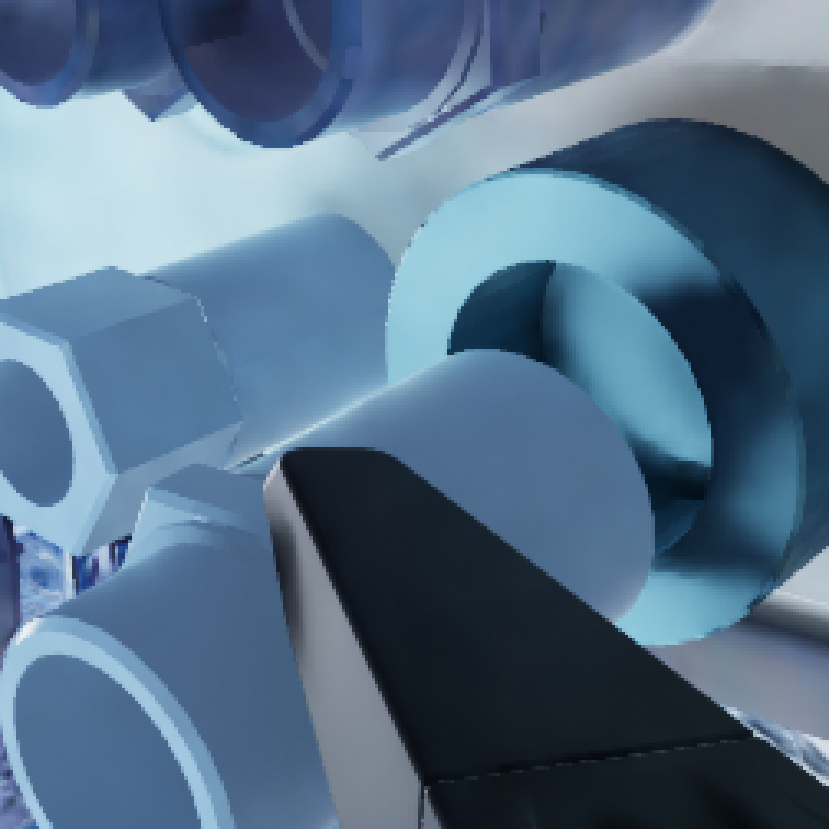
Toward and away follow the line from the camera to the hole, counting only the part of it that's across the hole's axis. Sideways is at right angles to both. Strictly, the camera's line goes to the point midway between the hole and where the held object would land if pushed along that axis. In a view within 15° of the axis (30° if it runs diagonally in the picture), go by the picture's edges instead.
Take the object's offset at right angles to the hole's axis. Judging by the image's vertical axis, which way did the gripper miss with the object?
Down

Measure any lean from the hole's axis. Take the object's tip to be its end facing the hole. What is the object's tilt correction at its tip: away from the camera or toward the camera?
The tip needs 4° toward the camera.

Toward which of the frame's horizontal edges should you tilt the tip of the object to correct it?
Toward the bottom edge

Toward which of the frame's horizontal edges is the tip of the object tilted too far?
Toward the top edge
